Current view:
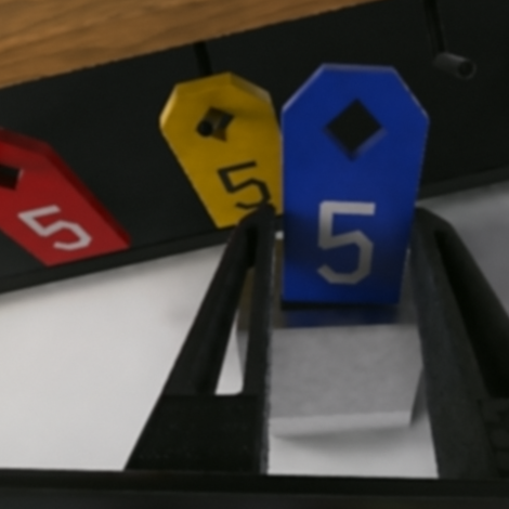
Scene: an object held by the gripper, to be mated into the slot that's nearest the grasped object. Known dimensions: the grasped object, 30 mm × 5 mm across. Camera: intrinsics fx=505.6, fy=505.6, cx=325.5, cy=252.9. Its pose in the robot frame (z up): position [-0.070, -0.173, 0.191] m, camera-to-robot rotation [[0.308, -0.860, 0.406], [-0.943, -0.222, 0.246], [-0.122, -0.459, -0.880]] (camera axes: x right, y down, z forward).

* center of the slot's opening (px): (338, 300)
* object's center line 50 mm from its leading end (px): (355, 108)
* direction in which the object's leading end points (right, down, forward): [-0.04, 0.83, 0.56]
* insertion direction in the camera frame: [-0.02, 0.76, 0.65]
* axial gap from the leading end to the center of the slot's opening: 0.8 mm
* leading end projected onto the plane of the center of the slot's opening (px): (340, 299)
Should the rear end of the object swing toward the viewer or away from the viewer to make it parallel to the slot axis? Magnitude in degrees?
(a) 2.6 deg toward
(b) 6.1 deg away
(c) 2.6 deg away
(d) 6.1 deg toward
d
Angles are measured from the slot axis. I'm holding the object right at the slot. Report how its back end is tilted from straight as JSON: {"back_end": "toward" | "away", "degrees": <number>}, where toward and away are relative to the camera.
{"back_end": "away", "degrees": 6.1}
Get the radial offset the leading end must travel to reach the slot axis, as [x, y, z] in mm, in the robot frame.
[-0.5, 0.4, 0.2]
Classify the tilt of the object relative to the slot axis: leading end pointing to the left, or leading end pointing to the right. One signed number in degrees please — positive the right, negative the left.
-1.0
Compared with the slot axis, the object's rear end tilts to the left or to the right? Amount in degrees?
right, 1.0 deg
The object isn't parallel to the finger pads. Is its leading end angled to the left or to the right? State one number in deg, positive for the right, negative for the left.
+0.5
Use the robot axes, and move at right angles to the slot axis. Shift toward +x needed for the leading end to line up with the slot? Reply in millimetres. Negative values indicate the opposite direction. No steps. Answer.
-0.5
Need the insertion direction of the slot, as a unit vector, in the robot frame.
[-0.40, 0.01, -0.92]
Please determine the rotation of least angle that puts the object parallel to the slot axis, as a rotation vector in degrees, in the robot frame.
[1, -6, 0]
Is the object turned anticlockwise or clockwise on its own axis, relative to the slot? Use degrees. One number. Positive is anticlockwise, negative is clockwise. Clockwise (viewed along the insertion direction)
-4.7
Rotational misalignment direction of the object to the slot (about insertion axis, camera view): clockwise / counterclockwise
clockwise
